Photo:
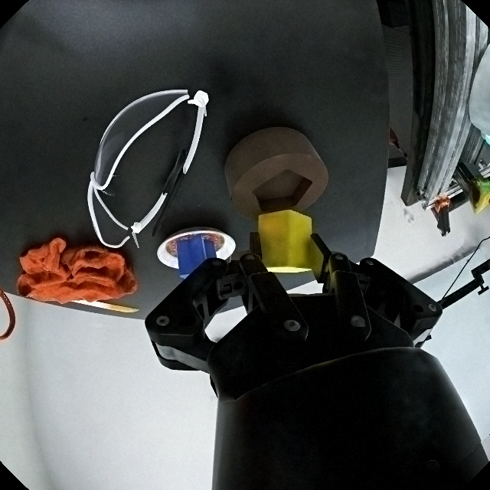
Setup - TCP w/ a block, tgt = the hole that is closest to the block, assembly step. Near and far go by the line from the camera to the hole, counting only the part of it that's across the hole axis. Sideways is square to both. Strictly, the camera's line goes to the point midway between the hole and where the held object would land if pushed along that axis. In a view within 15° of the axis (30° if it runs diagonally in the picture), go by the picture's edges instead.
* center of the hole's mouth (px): [282, 192]
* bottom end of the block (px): [284, 219]
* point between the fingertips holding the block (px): [283, 243]
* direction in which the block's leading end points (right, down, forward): [0.04, -0.98, 0.21]
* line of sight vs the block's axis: 71 deg
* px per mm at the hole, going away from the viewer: 0.8
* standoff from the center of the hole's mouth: 10.1 mm
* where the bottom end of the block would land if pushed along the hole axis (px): [280, 208]
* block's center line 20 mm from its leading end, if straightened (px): [292, 241]
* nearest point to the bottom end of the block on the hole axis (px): [286, 203]
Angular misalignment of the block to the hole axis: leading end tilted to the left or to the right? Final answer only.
right
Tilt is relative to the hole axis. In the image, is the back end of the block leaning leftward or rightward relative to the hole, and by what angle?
Leftward, 19°
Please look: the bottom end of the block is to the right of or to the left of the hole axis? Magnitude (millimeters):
5.8 mm left
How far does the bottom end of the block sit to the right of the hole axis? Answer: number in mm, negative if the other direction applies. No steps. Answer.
-5.8
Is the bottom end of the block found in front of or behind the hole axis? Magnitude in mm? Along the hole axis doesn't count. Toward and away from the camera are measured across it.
19.2 mm behind
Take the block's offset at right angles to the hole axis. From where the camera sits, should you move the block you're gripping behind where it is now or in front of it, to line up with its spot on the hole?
In front
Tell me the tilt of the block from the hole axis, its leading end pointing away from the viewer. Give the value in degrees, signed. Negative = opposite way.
-10
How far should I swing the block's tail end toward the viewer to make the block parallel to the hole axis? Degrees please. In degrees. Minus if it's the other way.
10
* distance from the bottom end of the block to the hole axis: 20.0 mm
